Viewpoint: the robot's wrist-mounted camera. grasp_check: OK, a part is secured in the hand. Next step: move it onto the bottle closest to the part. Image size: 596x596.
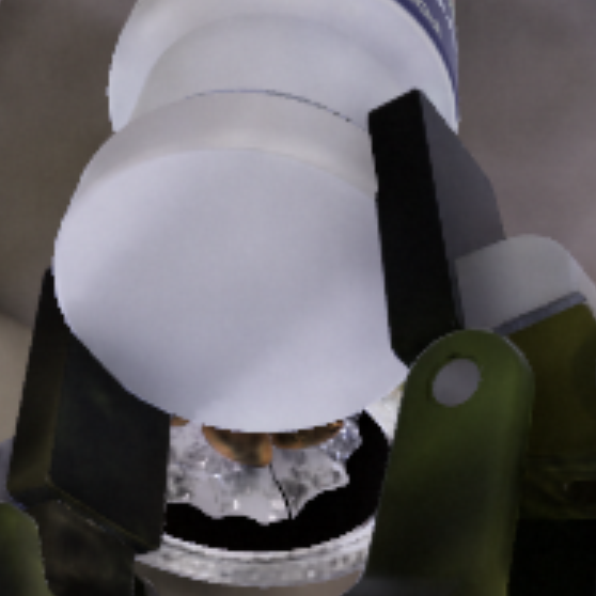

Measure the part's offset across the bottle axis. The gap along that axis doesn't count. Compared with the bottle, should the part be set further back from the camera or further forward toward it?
Further forward
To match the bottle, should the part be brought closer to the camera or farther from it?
Closer
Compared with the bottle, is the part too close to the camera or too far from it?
Too far
